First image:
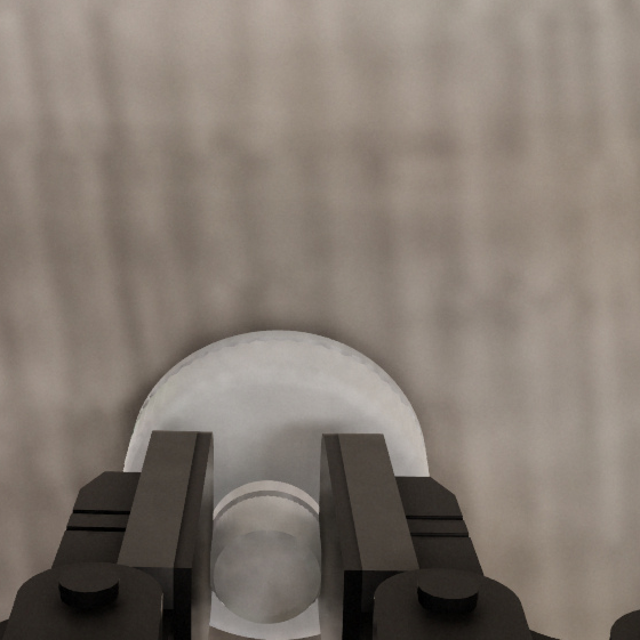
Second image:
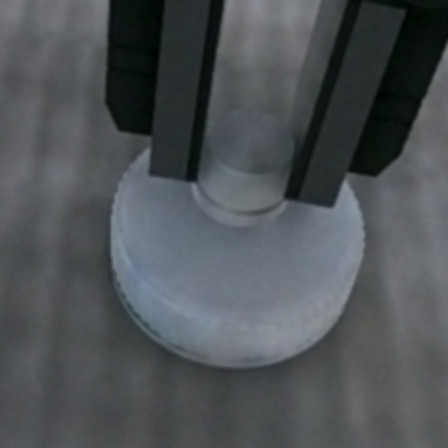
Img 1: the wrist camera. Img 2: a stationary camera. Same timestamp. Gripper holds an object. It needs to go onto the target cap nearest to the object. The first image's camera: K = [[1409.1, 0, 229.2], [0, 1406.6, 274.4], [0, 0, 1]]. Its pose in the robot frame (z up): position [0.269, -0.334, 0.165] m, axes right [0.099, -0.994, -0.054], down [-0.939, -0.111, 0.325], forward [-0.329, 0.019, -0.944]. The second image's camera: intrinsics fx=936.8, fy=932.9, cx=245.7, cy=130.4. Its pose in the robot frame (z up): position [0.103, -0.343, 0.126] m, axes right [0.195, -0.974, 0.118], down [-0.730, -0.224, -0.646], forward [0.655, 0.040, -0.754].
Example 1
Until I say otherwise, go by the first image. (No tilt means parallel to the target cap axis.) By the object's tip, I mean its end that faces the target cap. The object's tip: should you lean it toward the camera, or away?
toward

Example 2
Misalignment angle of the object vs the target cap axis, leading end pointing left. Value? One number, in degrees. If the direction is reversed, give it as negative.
1

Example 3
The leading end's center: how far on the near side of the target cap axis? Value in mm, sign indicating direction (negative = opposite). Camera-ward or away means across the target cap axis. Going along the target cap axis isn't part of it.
0.1
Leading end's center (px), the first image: (267, 533)
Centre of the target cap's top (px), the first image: (274, 512)
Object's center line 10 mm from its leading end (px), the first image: (266, 576)
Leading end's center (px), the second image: (240, 188)
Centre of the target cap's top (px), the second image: (240, 211)
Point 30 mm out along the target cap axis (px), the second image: (267, 72)
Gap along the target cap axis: 5.5 mm
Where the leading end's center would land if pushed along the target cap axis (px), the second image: (236, 210)
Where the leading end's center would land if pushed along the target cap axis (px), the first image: (269, 511)

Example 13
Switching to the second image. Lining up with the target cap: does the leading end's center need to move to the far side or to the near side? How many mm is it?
Near side, 0.1 mm
